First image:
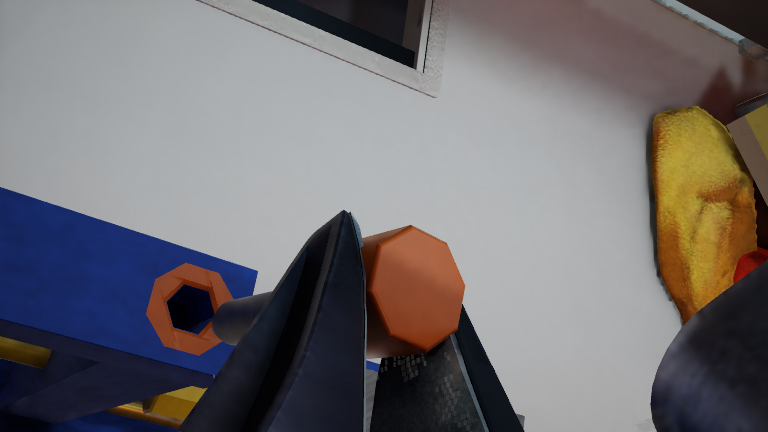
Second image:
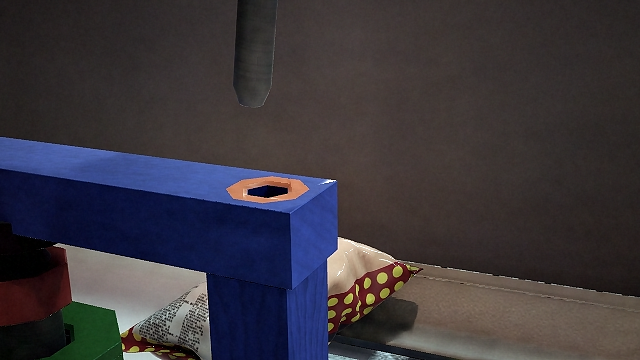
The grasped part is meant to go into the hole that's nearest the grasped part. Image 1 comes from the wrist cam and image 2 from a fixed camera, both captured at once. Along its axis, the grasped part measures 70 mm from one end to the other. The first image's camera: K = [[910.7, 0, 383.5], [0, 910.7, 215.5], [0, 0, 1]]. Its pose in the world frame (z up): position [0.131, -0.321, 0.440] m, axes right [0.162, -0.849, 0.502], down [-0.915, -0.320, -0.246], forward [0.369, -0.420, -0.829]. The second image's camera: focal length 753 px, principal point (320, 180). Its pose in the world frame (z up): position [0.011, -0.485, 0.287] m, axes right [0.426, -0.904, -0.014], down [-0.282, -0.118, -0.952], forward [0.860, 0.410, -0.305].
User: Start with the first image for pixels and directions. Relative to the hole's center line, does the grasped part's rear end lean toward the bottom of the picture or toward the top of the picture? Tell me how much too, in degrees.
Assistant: Down, 6 degrees
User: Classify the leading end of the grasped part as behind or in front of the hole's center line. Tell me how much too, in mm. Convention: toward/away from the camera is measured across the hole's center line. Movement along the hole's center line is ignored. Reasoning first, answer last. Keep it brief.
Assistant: The first image: leading end at (223, 324), hole at (192, 308)
The second image: leading end at (250, 104), hole at (267, 189)
Let g be the gap along the axis, d the offset away from the first image's camera, and s the offset downward in the first image
s ≈ 6.6 mm
In the first image it looks 4.7 mm out along the axis: 0.36 g + 0.93 d - 0.04 s = 4.7
In the second image it looks 22.5 mm out along the axis: 0.95 g + 0.05 d - 0.31 s = 22.5
Solving: g = 26.1 mm, d = -4.8 mm
So: In front, 4.8 mm
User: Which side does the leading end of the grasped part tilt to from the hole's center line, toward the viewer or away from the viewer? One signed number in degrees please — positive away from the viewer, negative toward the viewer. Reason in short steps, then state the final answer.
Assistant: Leading end at (223, 324)
50 mm back along its center line: (352, 300)
If it were straight, that would be at (322, 284)
The difference has a component of 21.4 px away from the viewer
At about 4.81 px/mm, that's 21.4 / 4.81 = 4.4 mm
Its rear end leans asin(4.4 / 50) = 5° that way, so its leading end points toward the viewer
So: -5
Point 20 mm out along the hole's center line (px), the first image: (220, 295)
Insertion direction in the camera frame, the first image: [-0.50, 0.25, 0.83]
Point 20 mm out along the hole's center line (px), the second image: (265, 119)
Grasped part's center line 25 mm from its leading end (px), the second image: (257, 8)
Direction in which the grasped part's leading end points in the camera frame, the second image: [-0.10, 0.92, 0.38]
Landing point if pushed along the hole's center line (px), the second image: (254, 197)
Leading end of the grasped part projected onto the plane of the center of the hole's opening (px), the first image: (186, 340)
